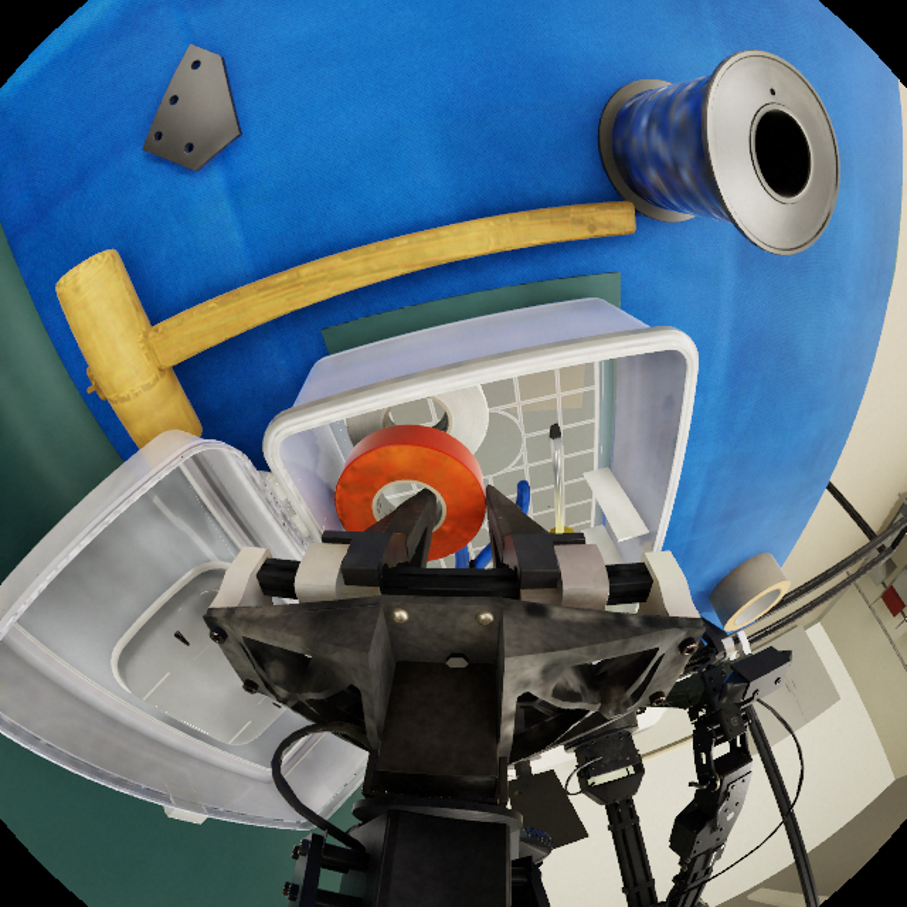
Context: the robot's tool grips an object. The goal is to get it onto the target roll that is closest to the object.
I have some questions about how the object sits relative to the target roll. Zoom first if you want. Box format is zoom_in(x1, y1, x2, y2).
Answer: zoom_in(280, 280, 610, 610)
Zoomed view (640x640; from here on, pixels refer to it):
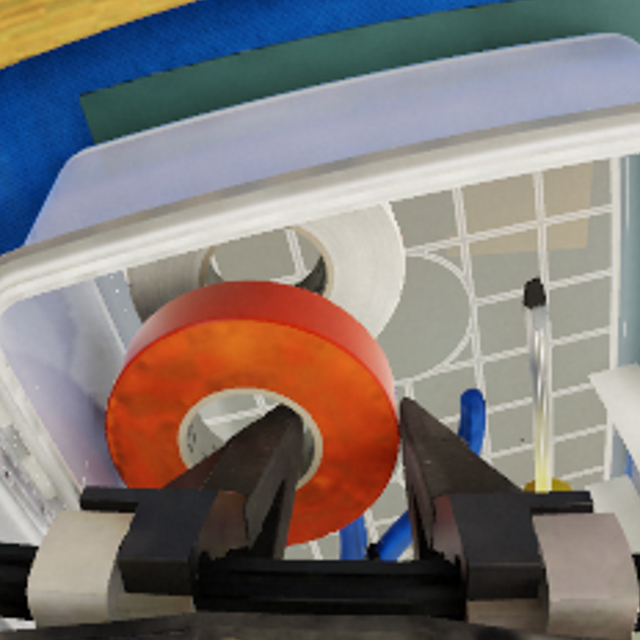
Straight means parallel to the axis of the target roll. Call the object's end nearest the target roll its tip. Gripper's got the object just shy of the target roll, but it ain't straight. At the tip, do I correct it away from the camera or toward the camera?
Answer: Toward
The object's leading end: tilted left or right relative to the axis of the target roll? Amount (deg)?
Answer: 6° right
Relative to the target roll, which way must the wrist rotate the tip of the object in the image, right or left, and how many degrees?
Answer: Left, 6 degrees
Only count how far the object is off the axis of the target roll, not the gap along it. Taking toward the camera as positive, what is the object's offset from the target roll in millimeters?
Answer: -26.8 mm
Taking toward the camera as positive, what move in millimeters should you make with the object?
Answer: 26.8 mm
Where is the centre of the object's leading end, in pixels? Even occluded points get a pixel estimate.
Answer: [256, 402]
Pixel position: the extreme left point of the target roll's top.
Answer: [126, 288]
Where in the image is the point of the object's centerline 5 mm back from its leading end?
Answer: [254, 414]
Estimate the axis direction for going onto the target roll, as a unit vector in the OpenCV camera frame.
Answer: [-0.11, -0.60, 0.80]
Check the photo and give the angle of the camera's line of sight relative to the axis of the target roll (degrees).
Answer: 33
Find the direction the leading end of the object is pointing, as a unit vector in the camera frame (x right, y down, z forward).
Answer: [0.00, -0.52, 0.85]
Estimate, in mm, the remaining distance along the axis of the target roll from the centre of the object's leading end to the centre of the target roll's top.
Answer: 17.7 mm
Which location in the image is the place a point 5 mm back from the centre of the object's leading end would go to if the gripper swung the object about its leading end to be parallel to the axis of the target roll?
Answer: [256, 415]
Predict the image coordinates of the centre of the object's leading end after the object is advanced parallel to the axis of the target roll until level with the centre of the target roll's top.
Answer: [254, 361]
